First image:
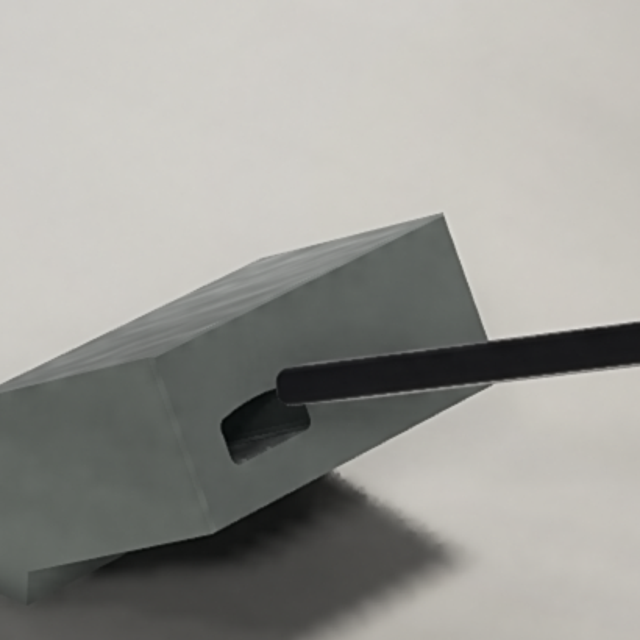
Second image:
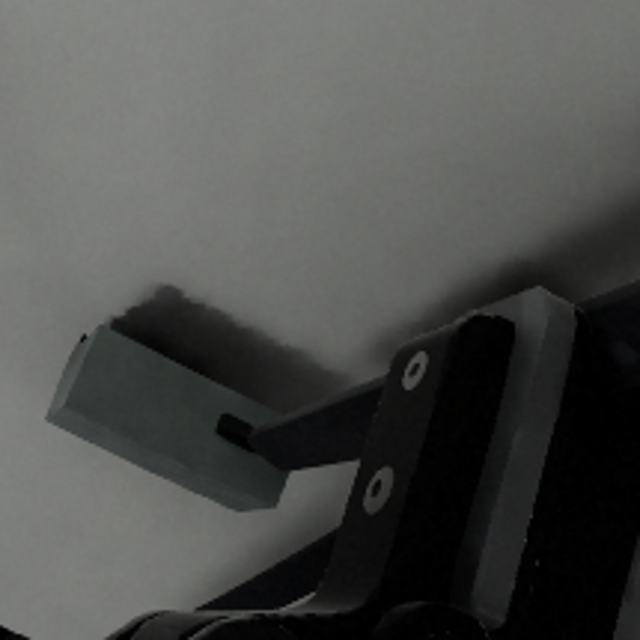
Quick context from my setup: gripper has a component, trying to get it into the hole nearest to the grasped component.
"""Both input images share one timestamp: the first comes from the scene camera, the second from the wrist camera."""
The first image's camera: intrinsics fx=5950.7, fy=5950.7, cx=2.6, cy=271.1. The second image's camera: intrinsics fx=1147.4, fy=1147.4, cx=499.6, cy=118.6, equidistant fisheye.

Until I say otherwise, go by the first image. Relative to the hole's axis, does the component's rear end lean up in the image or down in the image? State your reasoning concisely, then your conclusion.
Leading end at [306, 384]
30 mm back along its center line: [538, 353]
If it were straight, that would be at [545, 329]
The difference has a component of 21.9 px down in the image
At about 11.22 px/mm, that's 21.9 / 11.22 = 2.0 mm
Its rear end leans asin(2.0 / 30) = 4° that way, so its leading end points up in the image
Final answer: down

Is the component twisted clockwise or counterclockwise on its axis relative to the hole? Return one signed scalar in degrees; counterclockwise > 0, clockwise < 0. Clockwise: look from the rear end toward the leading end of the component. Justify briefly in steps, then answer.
Across its leading end, its midline runs from [304, 364] to [309, 404]
Matched to the hole, that would run from [301, 365] to [312, 402]
So it's rolled about 15° clockwise
Final answer: -15

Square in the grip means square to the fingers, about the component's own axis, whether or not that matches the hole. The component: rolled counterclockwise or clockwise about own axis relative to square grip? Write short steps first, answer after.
Across its leading end, its midline runs from [304, 364] to [309, 404]
Square in the fingers, that would run from [300, 365] to [313, 402]
So it's rolled about 16° clockwise
Final answer: clockwise

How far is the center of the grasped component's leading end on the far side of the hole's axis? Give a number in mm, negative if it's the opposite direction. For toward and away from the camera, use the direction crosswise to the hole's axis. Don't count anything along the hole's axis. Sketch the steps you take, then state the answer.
The first image: leading end at [306, 384], hole at [264, 421]
The second image: leading end at [266, 451], hole at [245, 436]
Let g be the gap along the axis, d the offset away from the first image's camera, and s the offset downward in the first image
s ≈ -2.5 mm
In the first image it looks 4.6 mm out along the axis: 0.72 g + 0.69 d = 4.6
In the second image it looks 2.8 mm out along the axis: 0.32 g - 0.59 d + 0.74 s = 2.8
Solving: g = 9.2 mm, d = -2.9 mm
Final answer: -2.9

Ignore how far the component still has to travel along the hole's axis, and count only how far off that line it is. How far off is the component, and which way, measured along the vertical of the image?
2.5 mm toward the top

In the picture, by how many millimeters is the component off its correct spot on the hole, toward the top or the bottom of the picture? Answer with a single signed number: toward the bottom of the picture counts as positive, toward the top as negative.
-2.5 mm

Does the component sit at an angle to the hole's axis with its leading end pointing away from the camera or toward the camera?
away

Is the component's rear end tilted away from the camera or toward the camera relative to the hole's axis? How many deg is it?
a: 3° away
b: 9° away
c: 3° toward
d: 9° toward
c
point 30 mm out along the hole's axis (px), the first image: [498, 369]
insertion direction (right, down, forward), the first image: [-0.67, 0.18, 0.72]
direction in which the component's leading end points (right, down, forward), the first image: [-0.65, 0.10, 0.76]
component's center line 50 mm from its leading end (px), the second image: [400, 415]
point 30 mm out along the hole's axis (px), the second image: [298, 419]
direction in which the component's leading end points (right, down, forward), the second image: [-0.57, 0.35, 0.75]
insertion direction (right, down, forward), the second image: [-0.50, 0.34, 0.80]
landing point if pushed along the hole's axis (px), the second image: [251, 455]
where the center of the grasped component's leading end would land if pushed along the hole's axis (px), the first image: [237, 399]
